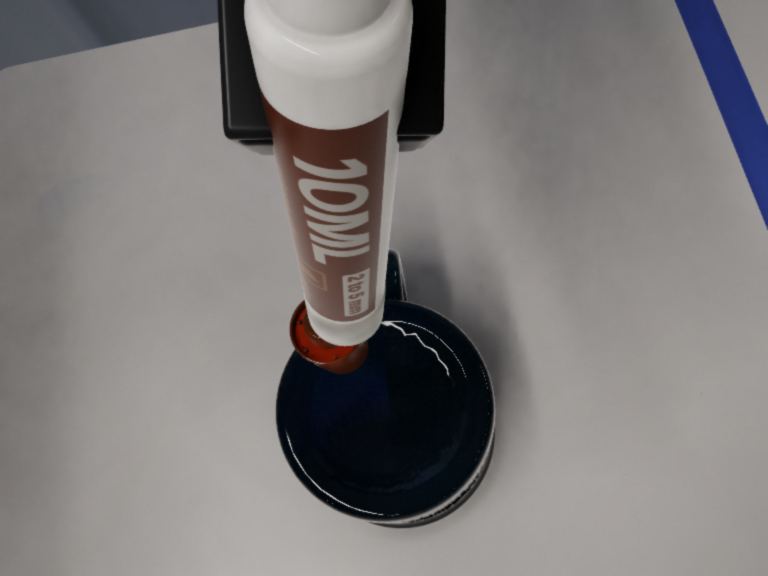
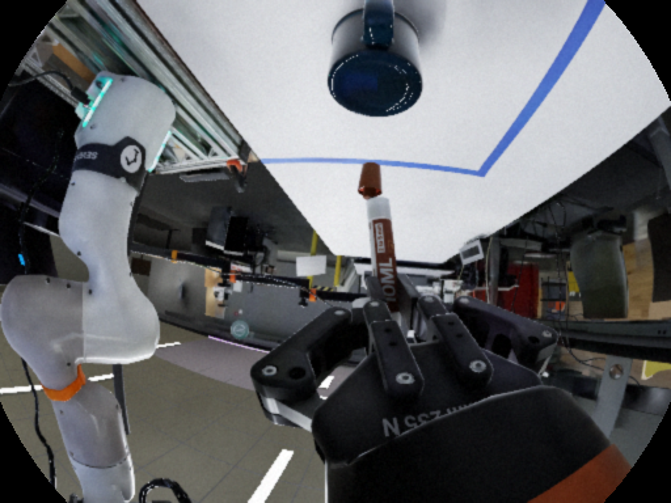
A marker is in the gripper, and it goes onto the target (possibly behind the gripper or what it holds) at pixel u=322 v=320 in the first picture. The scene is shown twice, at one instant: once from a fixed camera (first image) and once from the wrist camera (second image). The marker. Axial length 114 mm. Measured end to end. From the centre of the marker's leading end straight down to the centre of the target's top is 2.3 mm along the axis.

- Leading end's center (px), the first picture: [345, 310]
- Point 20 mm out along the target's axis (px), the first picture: [302, 293]
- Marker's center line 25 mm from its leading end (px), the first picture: [343, 267]
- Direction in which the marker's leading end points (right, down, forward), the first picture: [-0.04, 0.38, 0.92]
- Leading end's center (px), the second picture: [377, 201]
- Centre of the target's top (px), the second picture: [369, 198]
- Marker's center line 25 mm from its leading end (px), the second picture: [381, 233]
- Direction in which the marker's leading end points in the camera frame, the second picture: [-0.05, -0.97, 0.22]
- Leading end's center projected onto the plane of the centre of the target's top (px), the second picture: [377, 198]
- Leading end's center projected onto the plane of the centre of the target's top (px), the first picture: [347, 313]

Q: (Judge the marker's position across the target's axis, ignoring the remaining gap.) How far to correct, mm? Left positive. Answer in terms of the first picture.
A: 6 mm

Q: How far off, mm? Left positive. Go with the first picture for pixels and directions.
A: -6 mm

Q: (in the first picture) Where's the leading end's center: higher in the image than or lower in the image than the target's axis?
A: Higher

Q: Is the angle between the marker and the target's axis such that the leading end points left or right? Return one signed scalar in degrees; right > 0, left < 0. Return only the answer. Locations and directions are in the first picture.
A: -9

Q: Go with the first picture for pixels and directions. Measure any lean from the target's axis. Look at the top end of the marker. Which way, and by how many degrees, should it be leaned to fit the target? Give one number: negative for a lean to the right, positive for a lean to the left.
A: +9°

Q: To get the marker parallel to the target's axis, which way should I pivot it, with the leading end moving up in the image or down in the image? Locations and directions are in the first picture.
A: Up
